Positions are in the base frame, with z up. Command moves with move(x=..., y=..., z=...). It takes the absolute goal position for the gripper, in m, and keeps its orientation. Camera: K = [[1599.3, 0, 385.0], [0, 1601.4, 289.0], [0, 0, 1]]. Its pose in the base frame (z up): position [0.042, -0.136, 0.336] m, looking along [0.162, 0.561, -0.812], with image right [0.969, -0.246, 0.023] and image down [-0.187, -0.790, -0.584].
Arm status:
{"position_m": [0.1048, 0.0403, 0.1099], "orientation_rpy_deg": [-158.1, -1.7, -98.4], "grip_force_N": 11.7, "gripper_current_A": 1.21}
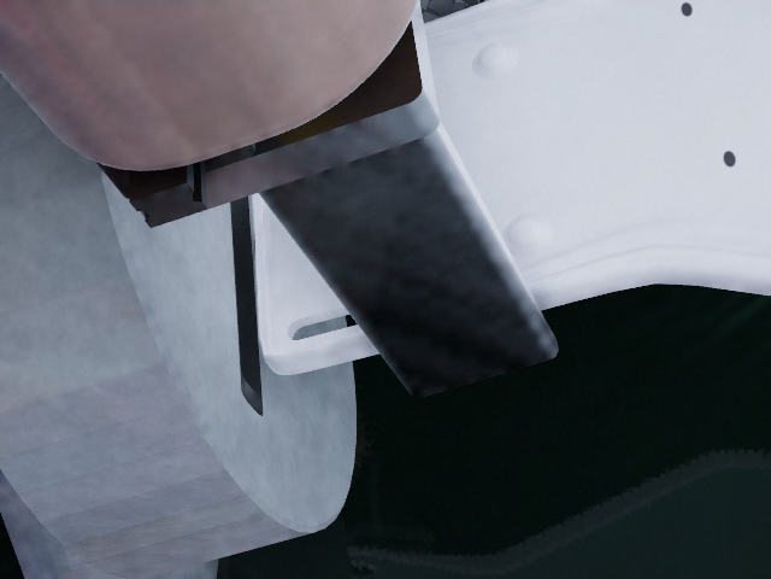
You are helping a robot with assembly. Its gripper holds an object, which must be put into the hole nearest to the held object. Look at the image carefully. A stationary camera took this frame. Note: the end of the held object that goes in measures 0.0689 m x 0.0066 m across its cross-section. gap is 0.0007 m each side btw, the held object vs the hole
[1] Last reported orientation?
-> [-158.1, -1.7, -98.4]
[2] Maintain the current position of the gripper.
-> move(x=0.1048, y=0.0403, z=0.1099)
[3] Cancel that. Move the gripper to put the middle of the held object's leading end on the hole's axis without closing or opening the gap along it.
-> move(x=0.1038, y=0.0395, z=0.1119)
